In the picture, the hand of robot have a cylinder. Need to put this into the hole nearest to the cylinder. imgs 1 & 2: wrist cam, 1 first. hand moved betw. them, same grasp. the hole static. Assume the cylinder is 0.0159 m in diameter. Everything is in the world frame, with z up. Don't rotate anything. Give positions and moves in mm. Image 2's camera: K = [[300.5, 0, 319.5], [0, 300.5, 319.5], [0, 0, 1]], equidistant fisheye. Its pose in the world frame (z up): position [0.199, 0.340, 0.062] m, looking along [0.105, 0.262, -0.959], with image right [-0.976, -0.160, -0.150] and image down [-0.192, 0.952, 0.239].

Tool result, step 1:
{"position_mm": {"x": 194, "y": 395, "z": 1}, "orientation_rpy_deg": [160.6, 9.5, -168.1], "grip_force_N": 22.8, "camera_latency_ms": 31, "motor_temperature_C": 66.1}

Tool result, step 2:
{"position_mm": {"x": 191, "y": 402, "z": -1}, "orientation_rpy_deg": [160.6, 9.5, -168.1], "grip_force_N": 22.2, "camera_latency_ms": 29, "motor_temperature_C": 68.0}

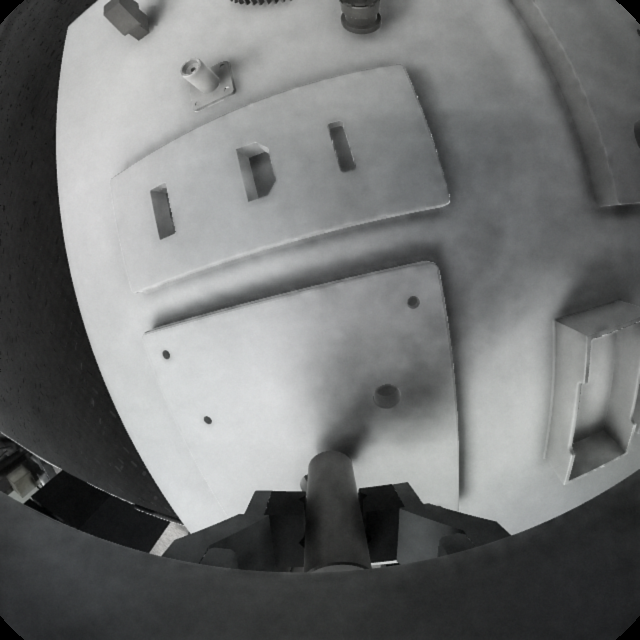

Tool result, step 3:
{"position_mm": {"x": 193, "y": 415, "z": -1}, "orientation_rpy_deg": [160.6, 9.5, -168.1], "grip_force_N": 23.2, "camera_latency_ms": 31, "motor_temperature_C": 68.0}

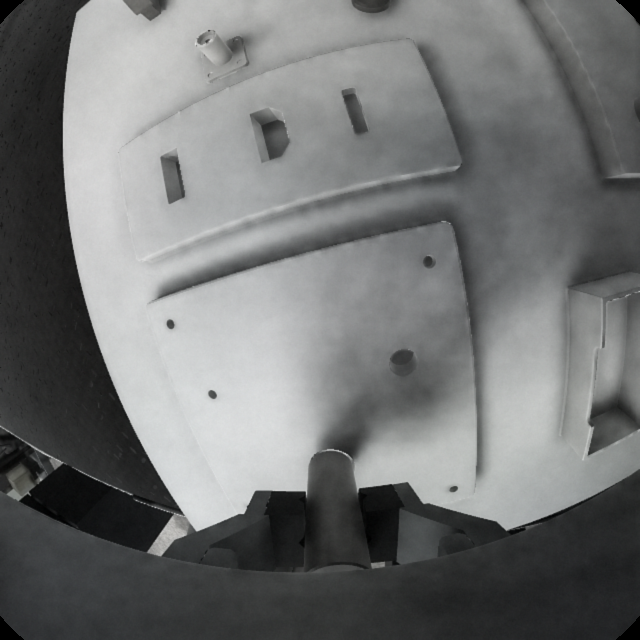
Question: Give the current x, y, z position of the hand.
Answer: {"x": 193, "y": 415, "z": -1}
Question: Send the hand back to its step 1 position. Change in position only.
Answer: {"x": 1, "y": -20, "z": 2}
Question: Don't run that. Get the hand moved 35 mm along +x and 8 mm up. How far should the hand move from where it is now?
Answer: {"x": 35, "y": 0, "z": 8}
